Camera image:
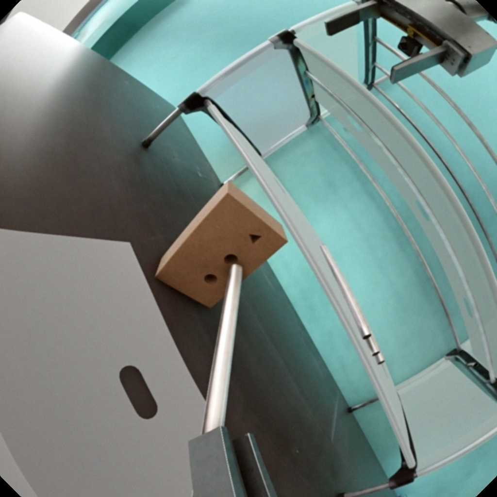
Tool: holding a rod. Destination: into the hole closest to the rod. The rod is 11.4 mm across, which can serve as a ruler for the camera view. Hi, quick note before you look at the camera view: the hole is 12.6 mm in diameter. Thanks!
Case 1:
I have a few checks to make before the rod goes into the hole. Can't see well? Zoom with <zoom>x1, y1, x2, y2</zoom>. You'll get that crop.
<zoom>180, 230, 280, 330</zoom>
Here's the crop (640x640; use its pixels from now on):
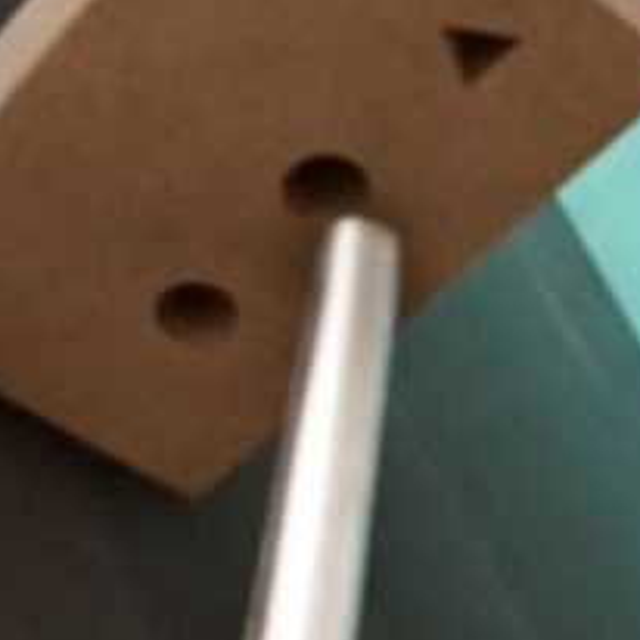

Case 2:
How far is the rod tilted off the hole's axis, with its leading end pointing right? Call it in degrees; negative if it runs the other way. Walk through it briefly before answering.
Leading end at (360, 250)
50 mm back along its center line: (316, 533)
If it were straight, that would be at (371, 532)
The difference has a component of 54.9 px left
At about 8.8 px/mm, that's 54.9 / 8.8 = 6.2 mm
Its tail end leans asin(6.2 / 50) = 7° that way, so its leading end points right
Final answer: 7

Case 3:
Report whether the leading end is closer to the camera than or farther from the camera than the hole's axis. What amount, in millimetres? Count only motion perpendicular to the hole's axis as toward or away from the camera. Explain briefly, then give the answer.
Leading end at (360, 250), hole at (326, 192)
Gap along the axis ≈ 3.5 mm
Pushed straight in, it lands at (360, 234)
Its miss has a component of 43.3 px farther from the camera
Scale that way ≈ 5.63 px/mm
Offset = 43.3 / 5.63 = 7.7 mm
Final answer: farther, 7.7 mm

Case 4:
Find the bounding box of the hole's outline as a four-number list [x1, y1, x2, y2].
[280, 154, 372, 227]

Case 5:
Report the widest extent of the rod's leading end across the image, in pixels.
82 px

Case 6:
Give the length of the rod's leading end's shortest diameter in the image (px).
62 px

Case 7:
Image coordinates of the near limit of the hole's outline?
(325, 154)

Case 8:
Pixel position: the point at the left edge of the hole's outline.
(280, 192)

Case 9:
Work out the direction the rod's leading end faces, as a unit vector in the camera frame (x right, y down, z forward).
[0.06, -0.58, 0.81]

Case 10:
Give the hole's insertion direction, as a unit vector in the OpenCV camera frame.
[-0.06, -0.57, 0.82]

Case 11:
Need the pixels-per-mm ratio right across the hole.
7.3

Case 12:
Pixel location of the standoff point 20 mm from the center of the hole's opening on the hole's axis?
(327, 288)
